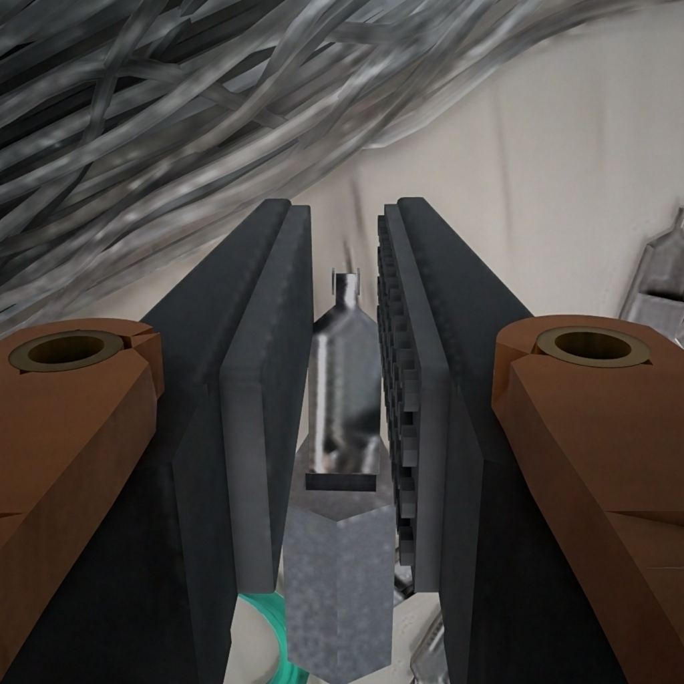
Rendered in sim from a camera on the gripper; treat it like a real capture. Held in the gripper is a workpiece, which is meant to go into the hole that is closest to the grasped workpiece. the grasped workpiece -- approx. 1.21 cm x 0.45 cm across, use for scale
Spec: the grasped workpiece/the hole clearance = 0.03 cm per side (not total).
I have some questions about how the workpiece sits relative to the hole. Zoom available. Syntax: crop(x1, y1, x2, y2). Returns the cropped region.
crop(170, 170, 520, 520)
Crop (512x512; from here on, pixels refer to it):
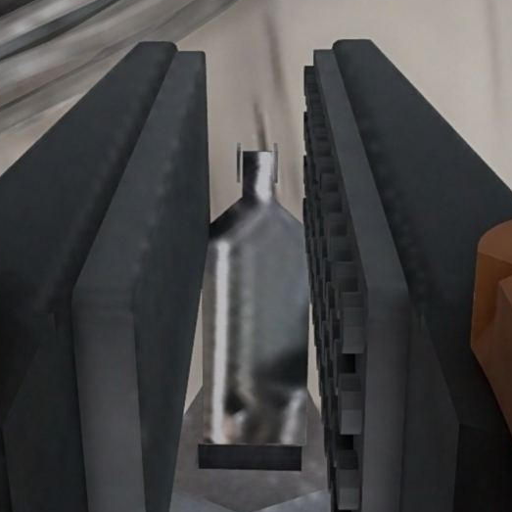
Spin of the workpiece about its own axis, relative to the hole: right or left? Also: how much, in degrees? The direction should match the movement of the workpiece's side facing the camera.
3 degrees right
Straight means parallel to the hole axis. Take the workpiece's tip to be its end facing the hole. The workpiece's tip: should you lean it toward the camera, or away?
away
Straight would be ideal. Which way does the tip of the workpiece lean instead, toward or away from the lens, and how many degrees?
Toward the lens, 4°
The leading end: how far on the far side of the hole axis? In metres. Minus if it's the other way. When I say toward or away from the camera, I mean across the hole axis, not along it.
0.000
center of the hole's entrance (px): (248, 457)
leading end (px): (254, 435)
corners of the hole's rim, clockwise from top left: (197, 443), (302, 446), (302, 471), (193, 468)
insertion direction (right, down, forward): [0.00, 0.92, 0.38]
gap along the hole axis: 0.003 m
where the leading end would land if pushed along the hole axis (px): (254, 455)
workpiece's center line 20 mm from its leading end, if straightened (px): (254, 282)
